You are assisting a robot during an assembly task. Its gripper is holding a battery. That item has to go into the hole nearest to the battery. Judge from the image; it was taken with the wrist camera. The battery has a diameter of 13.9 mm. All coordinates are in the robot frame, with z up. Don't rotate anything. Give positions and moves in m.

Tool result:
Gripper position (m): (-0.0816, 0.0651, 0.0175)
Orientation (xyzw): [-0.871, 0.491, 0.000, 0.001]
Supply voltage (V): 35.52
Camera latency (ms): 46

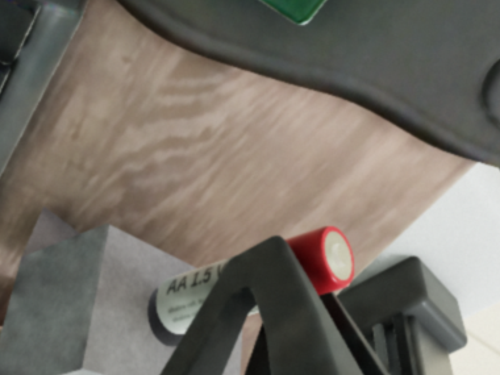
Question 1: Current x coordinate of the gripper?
-0.0816
